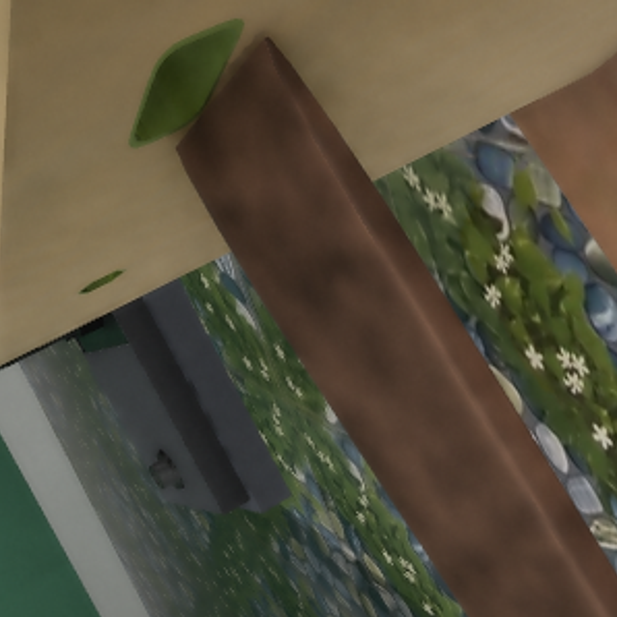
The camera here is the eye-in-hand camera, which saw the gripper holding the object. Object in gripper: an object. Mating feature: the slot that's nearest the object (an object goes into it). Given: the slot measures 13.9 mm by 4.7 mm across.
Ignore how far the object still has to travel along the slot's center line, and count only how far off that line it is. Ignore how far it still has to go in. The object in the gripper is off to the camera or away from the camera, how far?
Away from the camera, 2 mm.
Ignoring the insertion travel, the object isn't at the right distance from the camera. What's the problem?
It's too far from the camera.
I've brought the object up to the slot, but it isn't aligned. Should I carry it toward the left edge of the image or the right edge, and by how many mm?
The left edge, 2 mm
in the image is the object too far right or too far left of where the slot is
too far right
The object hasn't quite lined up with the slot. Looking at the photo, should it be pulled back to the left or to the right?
It should be pulled back to the left.
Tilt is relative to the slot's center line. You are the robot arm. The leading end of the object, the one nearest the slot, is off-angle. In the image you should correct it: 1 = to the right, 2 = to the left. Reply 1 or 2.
1
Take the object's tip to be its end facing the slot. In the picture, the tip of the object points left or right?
left
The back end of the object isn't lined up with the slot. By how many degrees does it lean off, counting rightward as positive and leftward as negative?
+3°
